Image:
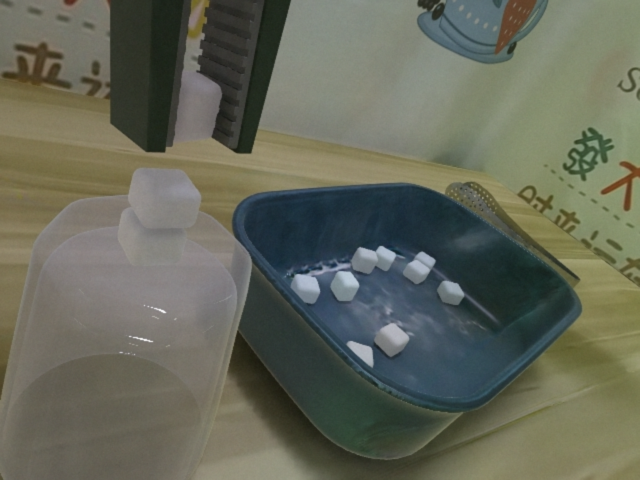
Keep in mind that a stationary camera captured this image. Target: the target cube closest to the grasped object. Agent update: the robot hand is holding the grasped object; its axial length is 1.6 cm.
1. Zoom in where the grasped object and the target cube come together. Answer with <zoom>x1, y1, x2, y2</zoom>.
<zoom>80, 60, 250, 230</zoom>
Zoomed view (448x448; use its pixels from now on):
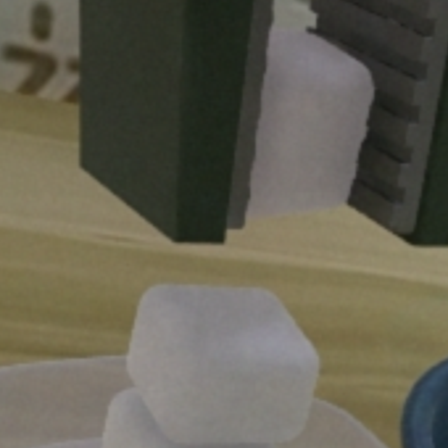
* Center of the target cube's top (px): (235, 313)
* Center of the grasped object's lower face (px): (259, 195)
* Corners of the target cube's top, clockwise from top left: (144, 274), (274, 282), (325, 352), (190, 349)
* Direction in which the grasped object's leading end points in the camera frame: [-0.33, 0.81, 0.48]
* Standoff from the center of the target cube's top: 13 mm
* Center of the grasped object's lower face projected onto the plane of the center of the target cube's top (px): (233, 303)
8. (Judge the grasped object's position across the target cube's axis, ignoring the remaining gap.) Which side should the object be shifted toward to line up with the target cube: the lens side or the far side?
the lens side
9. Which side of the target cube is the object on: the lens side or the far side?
the far side
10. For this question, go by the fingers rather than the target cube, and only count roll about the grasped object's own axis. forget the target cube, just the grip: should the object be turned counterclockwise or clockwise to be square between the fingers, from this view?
clockwise
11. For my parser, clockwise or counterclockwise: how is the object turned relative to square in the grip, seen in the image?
counterclockwise
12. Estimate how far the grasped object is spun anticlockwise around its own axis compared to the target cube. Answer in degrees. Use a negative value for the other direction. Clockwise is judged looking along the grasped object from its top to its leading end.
20
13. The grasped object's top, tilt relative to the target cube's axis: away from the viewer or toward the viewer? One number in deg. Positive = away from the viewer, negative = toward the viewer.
0
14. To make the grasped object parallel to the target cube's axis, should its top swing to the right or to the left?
Right
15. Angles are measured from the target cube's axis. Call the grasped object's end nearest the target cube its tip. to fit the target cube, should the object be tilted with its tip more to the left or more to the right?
left
